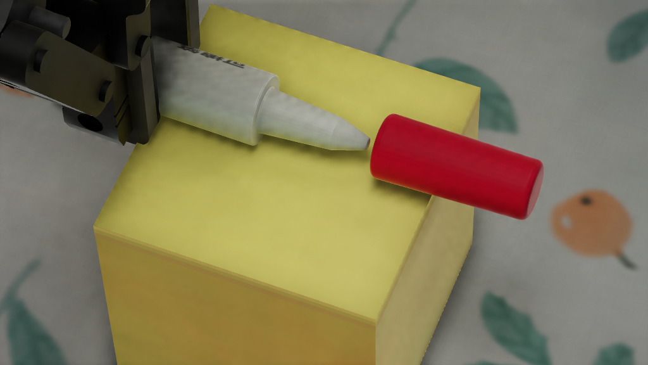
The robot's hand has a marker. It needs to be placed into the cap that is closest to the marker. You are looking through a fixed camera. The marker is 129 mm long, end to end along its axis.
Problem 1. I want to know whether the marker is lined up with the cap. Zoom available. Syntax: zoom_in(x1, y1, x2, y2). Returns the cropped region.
zoom_in(270, 50, 440, 220)
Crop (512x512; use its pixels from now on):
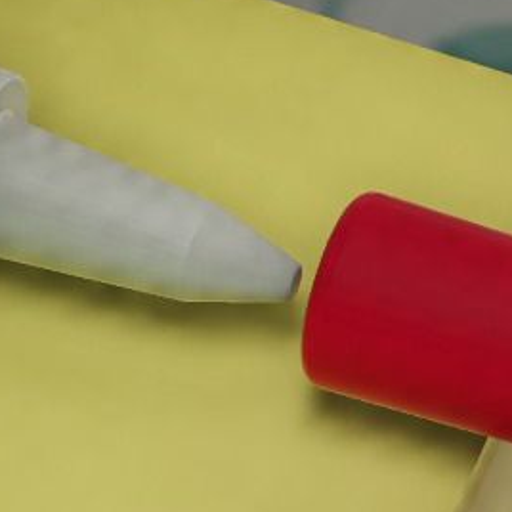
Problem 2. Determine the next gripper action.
It's lined up and straight, so guide it straight in.
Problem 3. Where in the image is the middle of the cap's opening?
(331, 284)
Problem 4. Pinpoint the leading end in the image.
(296, 283)
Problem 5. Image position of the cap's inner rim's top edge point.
(357, 202)
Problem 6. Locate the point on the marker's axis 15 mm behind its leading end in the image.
(116, 224)
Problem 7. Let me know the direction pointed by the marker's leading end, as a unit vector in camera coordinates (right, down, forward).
[0.92, 0.31, -0.23]
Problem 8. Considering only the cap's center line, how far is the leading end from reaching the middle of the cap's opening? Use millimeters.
3 mm
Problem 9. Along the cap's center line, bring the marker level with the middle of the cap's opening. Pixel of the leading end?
(333, 295)
